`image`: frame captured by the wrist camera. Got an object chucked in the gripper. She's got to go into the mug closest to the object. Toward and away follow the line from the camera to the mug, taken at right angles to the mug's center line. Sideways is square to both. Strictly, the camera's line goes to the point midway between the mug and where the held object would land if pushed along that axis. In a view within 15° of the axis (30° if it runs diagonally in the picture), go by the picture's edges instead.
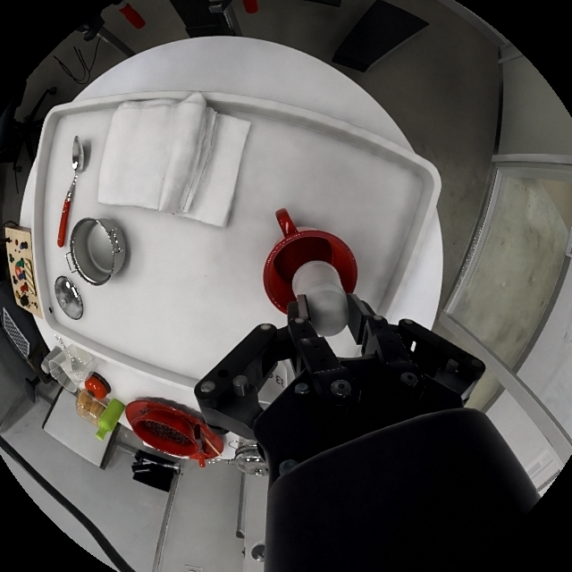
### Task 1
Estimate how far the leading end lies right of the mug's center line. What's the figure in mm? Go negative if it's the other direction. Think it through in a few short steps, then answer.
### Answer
Leading end at (316, 283), mug at (312, 278)
Gap along the axis ≈ 2.4 mm
Pushed straight in, it lands at (315, 283)
Its miss has a component of 2.0 px right
Scale that way ≈ 1.05 px/mm
Offset = 2.0 / 1.05 = 1.9 mm
So: 1.9

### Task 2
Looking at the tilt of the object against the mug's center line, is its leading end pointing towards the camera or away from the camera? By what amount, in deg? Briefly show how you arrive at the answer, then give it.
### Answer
If it were straight, the object would be seen about 23° from end-on
It's seen about 22° from end-on
Its back end leans 23 - 22 = 1° towards the camera, so its leading end points away from the camera
So: away, 1 degree

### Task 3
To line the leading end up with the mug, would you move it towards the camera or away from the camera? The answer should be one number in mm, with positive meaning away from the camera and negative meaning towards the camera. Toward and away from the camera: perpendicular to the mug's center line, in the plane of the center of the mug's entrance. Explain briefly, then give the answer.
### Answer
Leading end at (316, 283), mug at (312, 278)
Gap along the axis ≈ 2.4 mm
Pushed straight in, it lands at (315, 283)
Its miss has a component of 5.3 px away from the camera
Scale that way ≈ 0.98 px/mm
Offset = 5.3 / 0.98 = 5.4 mm
So: -5.4

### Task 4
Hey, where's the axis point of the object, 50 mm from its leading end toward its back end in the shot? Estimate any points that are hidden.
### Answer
(325, 307)

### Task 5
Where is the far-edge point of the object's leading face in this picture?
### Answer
(324, 303)

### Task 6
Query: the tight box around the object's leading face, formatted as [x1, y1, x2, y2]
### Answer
[292, 260, 339, 305]

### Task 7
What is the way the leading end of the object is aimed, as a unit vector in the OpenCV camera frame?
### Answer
[-0.02, -0.36, 0.93]

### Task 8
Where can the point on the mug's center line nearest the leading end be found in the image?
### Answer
(312, 279)
